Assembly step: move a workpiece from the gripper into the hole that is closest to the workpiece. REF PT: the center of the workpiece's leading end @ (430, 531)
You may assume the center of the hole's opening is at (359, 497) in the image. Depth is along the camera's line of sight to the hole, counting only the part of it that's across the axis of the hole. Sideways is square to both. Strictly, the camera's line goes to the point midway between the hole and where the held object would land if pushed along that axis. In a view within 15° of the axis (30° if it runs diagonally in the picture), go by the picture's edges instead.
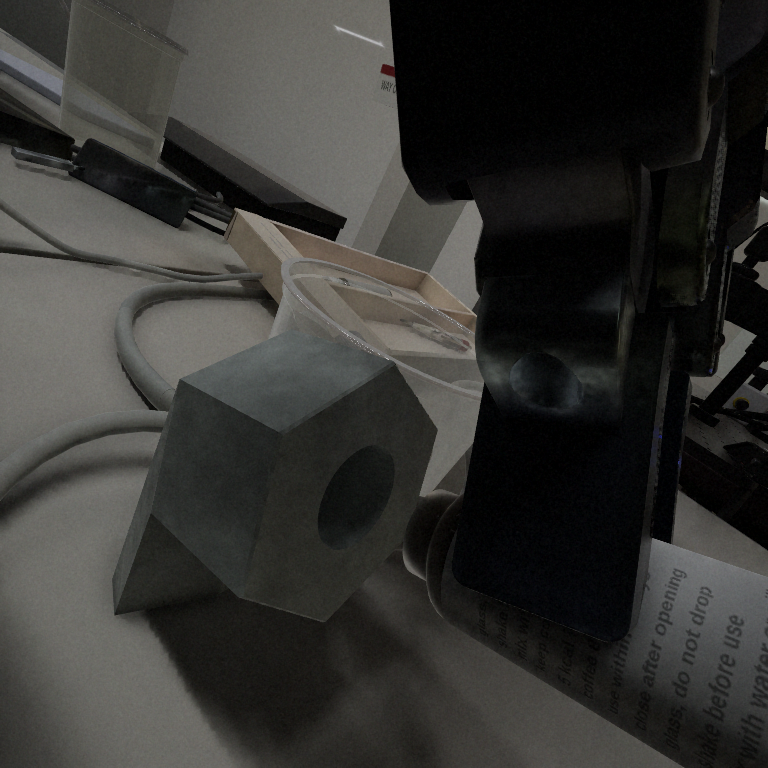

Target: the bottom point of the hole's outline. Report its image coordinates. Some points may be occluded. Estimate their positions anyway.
(331, 549)

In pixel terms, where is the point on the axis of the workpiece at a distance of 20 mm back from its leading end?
(533, 579)

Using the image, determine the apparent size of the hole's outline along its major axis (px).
114

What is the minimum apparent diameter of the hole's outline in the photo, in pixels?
61

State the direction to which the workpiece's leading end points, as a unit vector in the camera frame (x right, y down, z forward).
[-0.73, -0.16, 0.66]

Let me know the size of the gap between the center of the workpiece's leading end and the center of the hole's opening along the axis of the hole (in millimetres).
21

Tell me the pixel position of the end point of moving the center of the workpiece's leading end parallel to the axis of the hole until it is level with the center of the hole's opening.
(348, 484)

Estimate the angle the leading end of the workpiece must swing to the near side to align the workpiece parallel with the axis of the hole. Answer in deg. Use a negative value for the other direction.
7

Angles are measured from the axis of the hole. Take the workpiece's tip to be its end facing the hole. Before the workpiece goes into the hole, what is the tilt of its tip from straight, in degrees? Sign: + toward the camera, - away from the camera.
-7°

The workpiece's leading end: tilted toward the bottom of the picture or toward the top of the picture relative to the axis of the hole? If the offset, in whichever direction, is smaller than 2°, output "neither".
down

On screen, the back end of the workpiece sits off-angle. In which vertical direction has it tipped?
Up

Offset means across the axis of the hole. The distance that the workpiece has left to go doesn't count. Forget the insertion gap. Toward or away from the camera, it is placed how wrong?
Too much toward the camera
